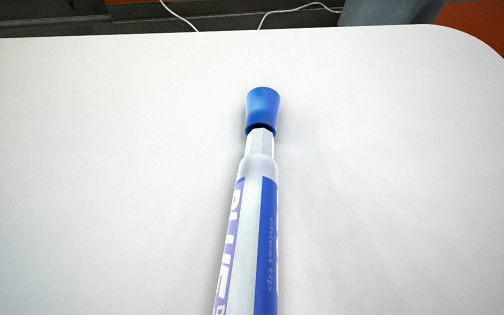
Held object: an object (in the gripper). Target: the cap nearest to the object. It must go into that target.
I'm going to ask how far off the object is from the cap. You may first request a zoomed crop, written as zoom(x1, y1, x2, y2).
zoom(210, 100, 350, 240)
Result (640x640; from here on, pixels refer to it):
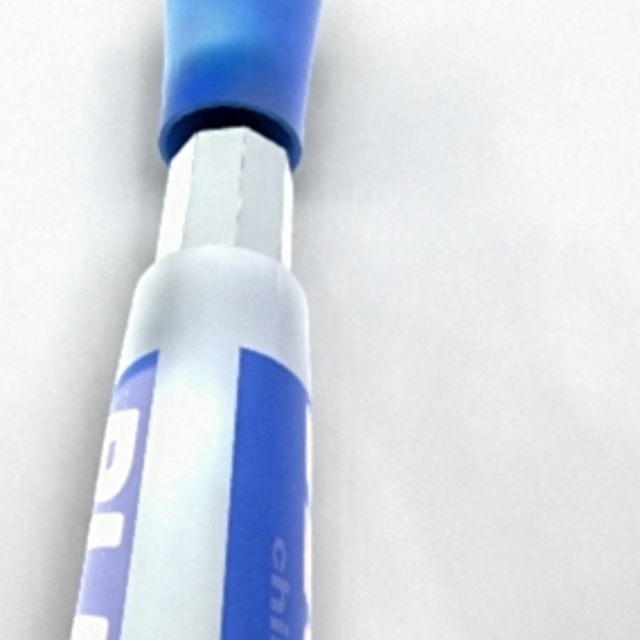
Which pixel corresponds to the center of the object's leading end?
(231, 175)
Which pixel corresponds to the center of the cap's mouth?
(229, 149)
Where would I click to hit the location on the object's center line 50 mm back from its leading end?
(192, 618)
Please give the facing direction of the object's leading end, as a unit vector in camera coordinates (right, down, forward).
[0.08, -0.70, 0.71]
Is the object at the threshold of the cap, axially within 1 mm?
no
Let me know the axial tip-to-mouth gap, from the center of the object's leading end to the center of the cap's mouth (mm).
5.7 mm
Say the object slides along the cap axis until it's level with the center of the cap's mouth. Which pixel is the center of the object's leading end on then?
(235, 133)
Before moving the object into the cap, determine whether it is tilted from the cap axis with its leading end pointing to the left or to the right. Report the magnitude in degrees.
0 degrees
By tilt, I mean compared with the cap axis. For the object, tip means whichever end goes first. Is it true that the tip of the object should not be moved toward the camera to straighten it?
No
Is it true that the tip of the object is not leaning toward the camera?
Yes
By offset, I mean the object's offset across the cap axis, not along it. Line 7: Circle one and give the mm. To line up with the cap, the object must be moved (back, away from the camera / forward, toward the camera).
Back, away from the camera, 2.8 mm
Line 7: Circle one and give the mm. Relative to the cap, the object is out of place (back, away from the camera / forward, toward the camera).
Forward, toward the camera, 2.8 mm
